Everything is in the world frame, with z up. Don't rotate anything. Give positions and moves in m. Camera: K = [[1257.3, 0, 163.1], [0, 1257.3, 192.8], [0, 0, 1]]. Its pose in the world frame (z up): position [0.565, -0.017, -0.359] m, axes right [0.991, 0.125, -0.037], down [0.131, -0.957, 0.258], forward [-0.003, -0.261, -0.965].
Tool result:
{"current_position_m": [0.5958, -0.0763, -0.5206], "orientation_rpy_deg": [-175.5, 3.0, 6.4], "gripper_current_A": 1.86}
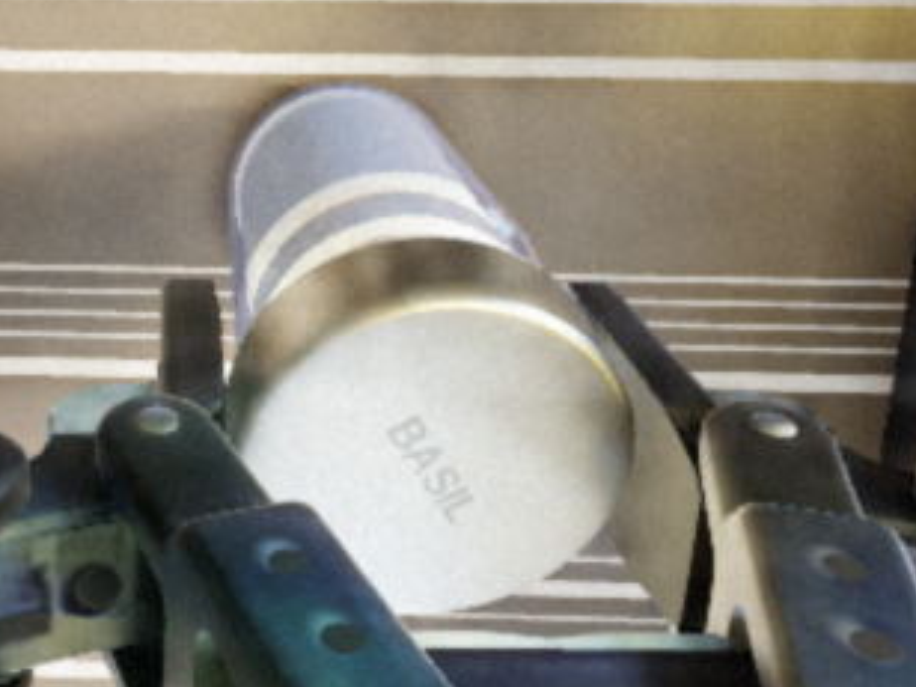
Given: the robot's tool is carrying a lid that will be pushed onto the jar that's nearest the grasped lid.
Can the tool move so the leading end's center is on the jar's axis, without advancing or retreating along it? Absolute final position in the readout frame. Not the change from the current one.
[0.5971, -0.0769, -0.5206]
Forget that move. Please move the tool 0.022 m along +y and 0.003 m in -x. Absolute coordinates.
[0.5928, -0.0543, -0.5206]
